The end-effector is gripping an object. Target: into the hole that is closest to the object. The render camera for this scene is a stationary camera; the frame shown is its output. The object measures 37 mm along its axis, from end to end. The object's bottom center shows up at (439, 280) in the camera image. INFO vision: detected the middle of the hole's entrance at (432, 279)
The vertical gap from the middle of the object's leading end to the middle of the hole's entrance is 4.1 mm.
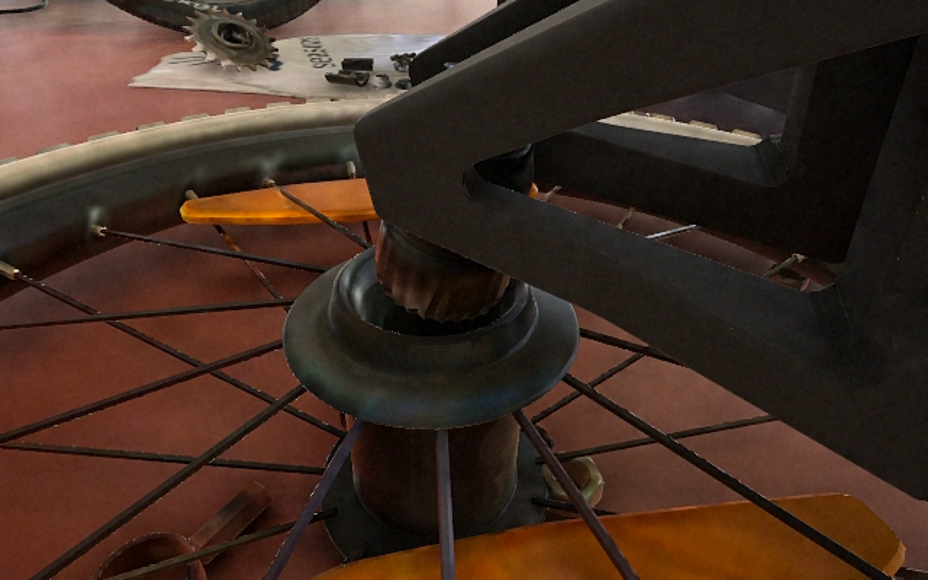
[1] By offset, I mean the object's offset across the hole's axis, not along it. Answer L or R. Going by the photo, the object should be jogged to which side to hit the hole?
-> L
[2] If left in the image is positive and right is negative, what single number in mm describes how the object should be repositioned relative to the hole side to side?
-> +1.3 mm
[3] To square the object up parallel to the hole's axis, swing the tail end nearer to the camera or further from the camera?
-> further
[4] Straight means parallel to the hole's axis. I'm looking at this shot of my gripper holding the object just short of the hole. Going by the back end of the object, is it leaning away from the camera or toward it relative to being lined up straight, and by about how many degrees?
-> Toward the camera, 10°
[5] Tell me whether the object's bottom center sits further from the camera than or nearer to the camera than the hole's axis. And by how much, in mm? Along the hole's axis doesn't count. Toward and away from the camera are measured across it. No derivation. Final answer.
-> nearer, 6.6 mm
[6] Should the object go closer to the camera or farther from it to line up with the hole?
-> Farther
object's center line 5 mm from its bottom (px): (444, 259)
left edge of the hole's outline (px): (343, 280)
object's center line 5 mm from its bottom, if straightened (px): (439, 256)
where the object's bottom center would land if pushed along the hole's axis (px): (439, 298)
